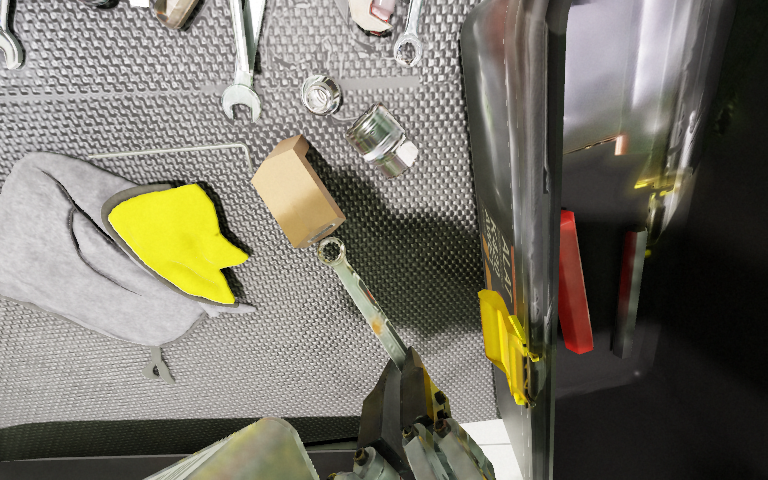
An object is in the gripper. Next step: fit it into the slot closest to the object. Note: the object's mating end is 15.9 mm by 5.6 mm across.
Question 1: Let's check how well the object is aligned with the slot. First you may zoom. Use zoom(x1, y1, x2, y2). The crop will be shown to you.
zoom(270, 190, 420, 340)
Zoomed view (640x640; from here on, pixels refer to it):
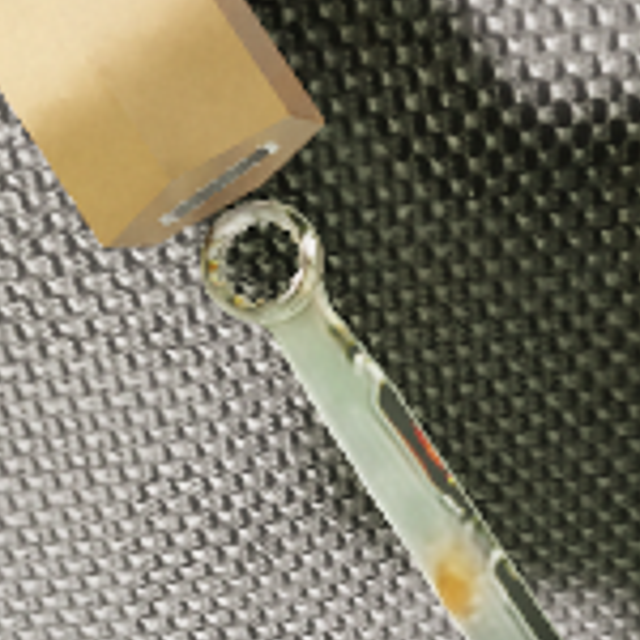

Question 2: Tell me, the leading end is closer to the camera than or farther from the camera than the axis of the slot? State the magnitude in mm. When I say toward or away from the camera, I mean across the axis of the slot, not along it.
Can't tell exactly from this view: probably between 5.0 mm closer and 6.0 mm farther. A closer look or another angle would help.
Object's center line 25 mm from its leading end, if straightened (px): (334, 369)
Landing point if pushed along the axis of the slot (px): (216, 190)

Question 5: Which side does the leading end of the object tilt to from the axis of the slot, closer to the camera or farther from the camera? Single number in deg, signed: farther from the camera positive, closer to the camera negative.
2

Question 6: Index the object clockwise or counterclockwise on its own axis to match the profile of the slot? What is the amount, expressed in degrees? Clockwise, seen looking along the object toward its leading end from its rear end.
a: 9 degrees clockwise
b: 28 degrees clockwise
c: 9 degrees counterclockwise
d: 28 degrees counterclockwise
c

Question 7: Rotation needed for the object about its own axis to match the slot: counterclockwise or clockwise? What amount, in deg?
9 degrees counterclockwise
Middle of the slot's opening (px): (219, 183)
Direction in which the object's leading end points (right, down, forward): [-0.54, -0.83, 0.12]
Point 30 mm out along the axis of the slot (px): (346, 376)
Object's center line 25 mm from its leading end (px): (330, 371)
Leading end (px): (230, 211)
